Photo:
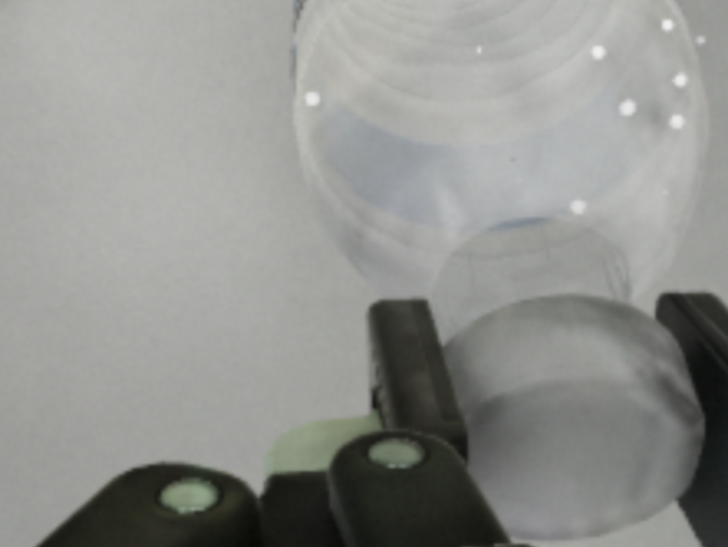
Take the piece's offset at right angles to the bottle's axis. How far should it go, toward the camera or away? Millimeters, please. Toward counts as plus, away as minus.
-2 mm
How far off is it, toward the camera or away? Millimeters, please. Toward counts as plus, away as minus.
+2 mm
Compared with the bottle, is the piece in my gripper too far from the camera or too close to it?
It's too close to the camera.
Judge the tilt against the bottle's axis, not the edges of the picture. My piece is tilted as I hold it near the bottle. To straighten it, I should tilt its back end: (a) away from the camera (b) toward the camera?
b
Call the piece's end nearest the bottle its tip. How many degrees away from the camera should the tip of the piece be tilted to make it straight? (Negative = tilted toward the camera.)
7°
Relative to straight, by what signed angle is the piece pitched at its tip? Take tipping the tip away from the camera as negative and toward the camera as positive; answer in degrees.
+7°
